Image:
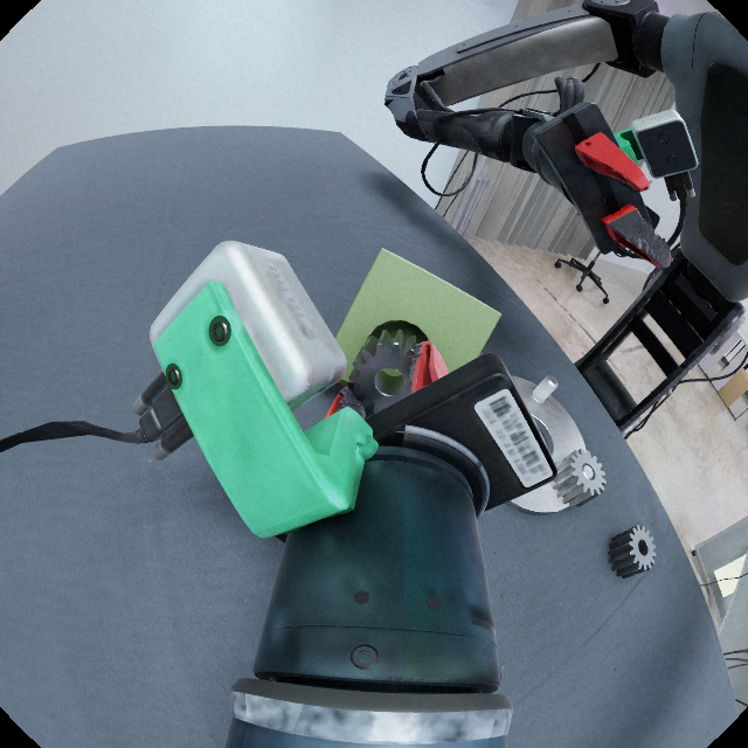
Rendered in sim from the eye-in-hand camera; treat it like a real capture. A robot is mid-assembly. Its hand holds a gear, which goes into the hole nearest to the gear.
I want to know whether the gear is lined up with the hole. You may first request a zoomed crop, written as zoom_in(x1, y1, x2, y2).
zoom_in(340, 310, 480, 450)
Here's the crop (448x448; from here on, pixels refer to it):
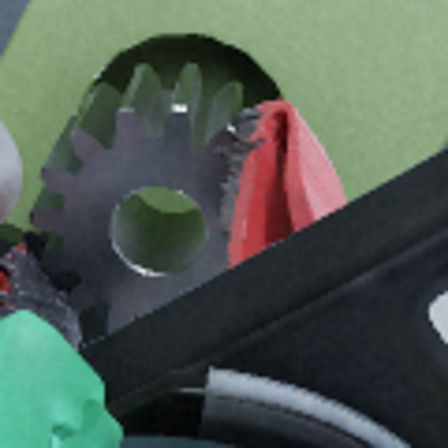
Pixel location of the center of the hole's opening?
[182, 144]
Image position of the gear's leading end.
[173, 173]
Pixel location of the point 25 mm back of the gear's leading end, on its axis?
[158, 230]
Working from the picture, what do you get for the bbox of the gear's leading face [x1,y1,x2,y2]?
[59, 62, 289, 278]
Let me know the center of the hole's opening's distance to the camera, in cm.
21.6 cm
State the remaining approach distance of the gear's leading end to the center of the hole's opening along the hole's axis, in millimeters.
Hard to tell from nearly end-on: roughly 1 to 24 mm. A side view would help.
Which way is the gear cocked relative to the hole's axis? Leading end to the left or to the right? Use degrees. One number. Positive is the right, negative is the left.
2
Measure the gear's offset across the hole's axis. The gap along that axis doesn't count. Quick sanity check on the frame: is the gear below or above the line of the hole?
Below
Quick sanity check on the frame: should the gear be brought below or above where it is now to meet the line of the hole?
Above
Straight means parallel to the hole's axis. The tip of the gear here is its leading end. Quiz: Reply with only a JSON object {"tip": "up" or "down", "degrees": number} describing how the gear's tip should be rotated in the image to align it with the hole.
{"tip": "down", "degrees": 11}
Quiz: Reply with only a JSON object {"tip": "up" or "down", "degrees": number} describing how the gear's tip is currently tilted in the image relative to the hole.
{"tip": "up", "degrees": 11}
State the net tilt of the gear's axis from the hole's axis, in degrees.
11°
